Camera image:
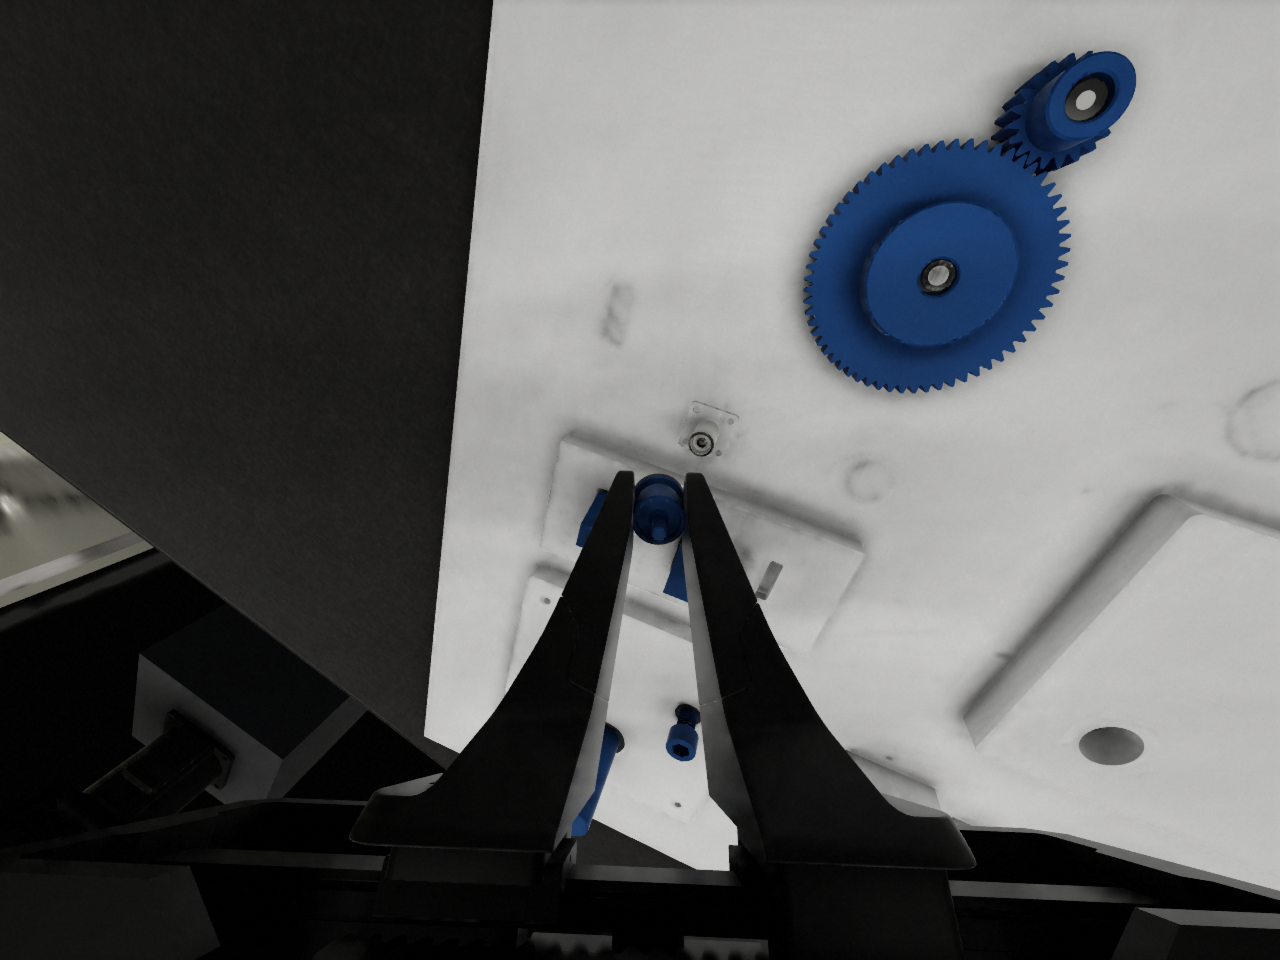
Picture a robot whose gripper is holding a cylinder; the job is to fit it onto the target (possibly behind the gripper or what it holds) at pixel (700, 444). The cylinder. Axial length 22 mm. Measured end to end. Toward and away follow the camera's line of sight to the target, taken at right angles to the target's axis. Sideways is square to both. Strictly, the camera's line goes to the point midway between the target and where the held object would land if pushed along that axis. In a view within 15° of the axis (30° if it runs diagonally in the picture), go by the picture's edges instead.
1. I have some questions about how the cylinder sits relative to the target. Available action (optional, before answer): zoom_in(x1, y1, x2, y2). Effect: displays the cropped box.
zoom_in(610, 390, 770, 550)
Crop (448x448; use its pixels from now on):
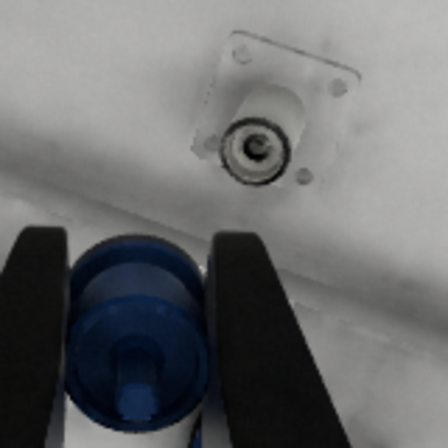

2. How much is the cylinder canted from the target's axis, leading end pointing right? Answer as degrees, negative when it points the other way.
-12

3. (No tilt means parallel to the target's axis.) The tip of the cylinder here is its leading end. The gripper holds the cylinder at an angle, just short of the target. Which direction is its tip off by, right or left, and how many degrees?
Left, 12 degrees

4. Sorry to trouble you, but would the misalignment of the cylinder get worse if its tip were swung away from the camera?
Yes

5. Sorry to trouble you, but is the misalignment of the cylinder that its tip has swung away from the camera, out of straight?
Yes

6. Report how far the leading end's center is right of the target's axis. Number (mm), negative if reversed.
-3.5

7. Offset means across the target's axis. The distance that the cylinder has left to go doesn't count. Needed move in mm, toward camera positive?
7.6 mm

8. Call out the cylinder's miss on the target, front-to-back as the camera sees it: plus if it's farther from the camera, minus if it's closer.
+7.6 mm
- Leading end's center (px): [135, 302]
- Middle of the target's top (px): [254, 153]
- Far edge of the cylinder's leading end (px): [104, 363]
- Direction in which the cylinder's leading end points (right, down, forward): [0.03, -0.35, 0.94]
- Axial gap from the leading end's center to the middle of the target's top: 32.6 mm
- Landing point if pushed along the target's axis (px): [199, 191]
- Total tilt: 14 degrees
